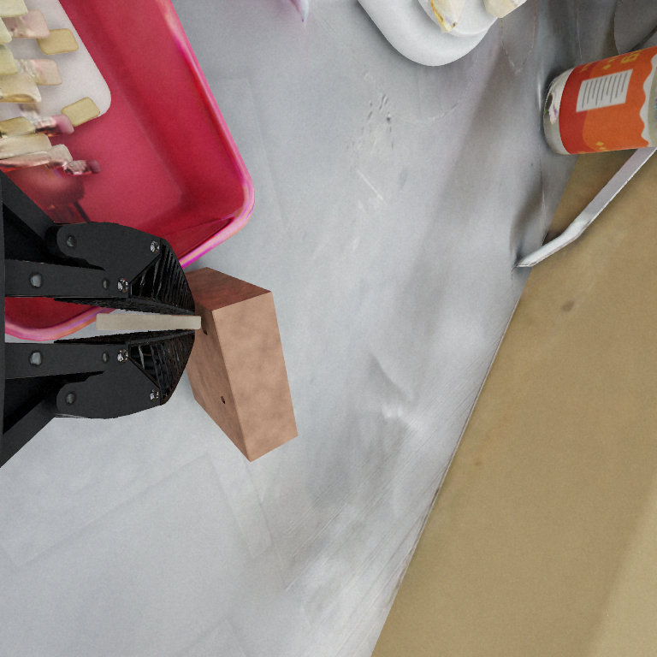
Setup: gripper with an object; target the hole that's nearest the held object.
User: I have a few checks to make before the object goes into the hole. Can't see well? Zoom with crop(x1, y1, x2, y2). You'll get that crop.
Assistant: crop(140, 280, 240, 380)
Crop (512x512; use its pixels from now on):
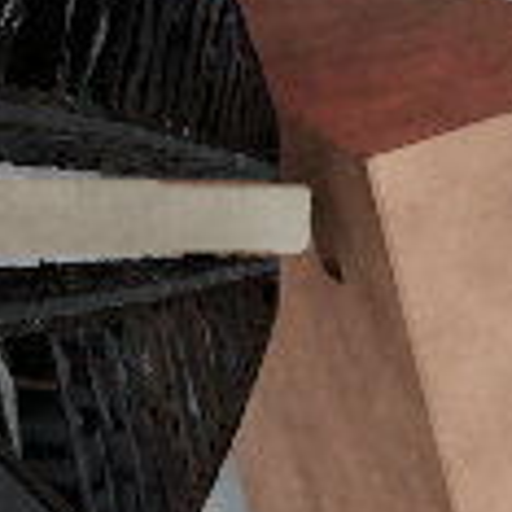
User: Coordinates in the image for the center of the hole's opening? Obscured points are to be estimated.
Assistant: (321, 233)
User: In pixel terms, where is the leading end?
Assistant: (306, 218)
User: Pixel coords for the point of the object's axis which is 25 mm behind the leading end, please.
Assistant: (36, 216)
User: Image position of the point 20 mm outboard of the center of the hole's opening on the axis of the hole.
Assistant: (121, 301)
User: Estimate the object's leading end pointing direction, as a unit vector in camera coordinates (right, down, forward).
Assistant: [0.84, 0.00, 0.55]
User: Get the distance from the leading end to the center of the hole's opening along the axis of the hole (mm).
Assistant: 0.8 mm
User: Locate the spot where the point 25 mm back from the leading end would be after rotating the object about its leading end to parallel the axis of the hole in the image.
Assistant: (51, 303)
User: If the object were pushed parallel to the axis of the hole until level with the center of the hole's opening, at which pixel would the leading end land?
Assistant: (314, 215)
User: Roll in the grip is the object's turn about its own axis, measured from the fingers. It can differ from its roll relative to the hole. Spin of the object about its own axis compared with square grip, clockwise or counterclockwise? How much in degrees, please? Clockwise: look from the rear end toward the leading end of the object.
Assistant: Unclear from this view: probably between 8° clockwise and 21° counterclockwise. A closer look or another angle would help.
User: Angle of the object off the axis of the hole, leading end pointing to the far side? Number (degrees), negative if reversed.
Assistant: 2
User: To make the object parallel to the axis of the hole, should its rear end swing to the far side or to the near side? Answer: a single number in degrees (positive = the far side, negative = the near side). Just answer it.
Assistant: 2
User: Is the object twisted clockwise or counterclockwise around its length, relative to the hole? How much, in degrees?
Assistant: Can't tell exactly from this view: somewhere between 7° clockwise and 22° counterclockwise. I'd look again from closer, or from another side.
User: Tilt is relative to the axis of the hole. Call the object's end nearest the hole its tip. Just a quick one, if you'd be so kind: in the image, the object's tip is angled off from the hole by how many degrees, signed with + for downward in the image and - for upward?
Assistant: +19°
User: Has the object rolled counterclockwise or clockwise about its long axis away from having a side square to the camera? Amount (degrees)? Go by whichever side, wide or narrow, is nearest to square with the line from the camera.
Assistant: Unclear from this view: probably between 16° clockwise and 12° counterclockwise. A closer look or another angle would help.
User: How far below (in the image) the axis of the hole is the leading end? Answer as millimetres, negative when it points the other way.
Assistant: -1.9
